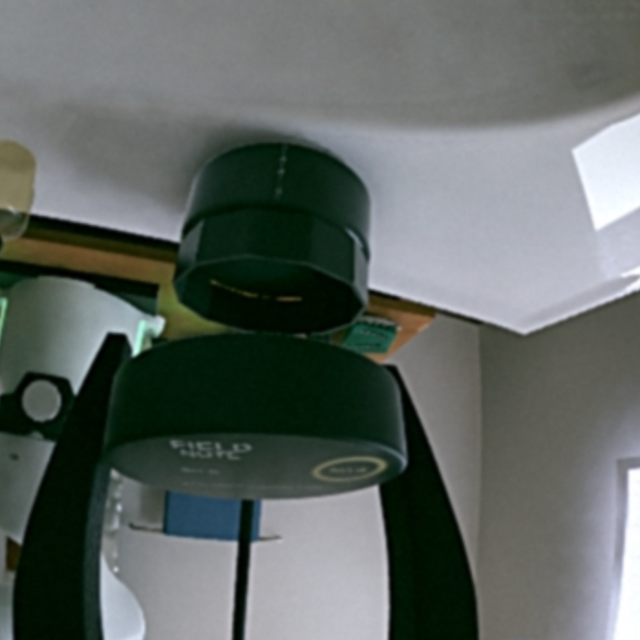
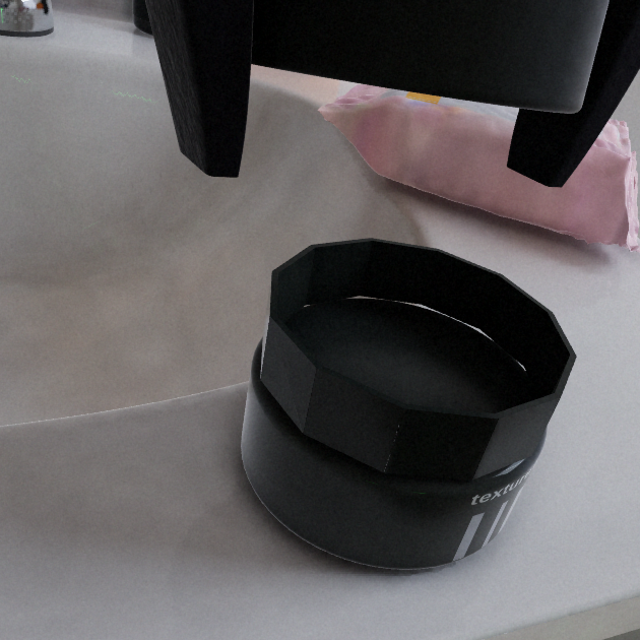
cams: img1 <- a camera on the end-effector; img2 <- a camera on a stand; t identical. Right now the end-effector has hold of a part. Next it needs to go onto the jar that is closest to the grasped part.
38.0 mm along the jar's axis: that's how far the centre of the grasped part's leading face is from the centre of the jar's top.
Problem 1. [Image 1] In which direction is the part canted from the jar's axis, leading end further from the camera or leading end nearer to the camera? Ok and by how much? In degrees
12° further
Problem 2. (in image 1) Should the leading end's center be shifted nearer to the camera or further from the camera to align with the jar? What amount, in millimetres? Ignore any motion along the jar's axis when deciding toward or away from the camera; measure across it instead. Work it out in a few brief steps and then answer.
Image 1: leading end at (255, 402), jar at (268, 304)
Image 2: leading end at (392, 82), jar at (424, 313)
Let g be the gap along the axis, d the offset away from image 1's camera, and s the offset to the right in image 1
s ≈ -0.5 mm
In image 1 it looks 25.4 mm out along the axis: 0.92 g + 0.38 d = 25.4
In image 2 it looks -19.4 mm across the axis (right is positive): 0.76 d + 0.65 s = -19.4
Solving: g = 38.0 mm, d = -25.1 mm
Final answer: 25.1 mm further
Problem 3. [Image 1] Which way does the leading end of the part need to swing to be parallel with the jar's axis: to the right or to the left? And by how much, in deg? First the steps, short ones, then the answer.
Leading end at (255, 402)
10 mm back along its center line: (254, 439)
If it were straight, that would be at (252, 441)
The difference has a component of 2.8 px to the right
At about 3.98 px/mm, that's 2.8 / 3.98 = 0.7 mm
Its back end leans asin(0.7 / 10) = 4° that way, so its leading end points to the left
Final answer: 4° right
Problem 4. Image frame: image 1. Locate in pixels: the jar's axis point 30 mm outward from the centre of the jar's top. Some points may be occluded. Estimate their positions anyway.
(258, 391)
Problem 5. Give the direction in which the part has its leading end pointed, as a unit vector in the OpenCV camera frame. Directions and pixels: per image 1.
[-0.03, -0.88, 0.48]
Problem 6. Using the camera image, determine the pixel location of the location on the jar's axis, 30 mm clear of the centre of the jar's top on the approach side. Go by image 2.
(466, 176)
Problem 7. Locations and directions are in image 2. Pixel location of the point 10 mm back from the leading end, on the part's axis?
(400, 25)
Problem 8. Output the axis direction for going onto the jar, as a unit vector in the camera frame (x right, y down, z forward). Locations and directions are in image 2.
[-0.22, 0.77, 0.60]
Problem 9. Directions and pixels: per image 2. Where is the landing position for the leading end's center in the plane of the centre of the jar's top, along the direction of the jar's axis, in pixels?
(353, 254)
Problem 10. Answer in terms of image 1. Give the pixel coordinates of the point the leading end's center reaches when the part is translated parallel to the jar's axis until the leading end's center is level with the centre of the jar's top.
(270, 270)
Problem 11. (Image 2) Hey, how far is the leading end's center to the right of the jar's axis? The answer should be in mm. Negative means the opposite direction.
-18.2
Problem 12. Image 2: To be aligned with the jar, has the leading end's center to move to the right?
Yes
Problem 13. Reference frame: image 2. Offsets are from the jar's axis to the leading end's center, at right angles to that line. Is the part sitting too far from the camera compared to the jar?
Yes
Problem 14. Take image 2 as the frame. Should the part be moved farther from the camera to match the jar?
No
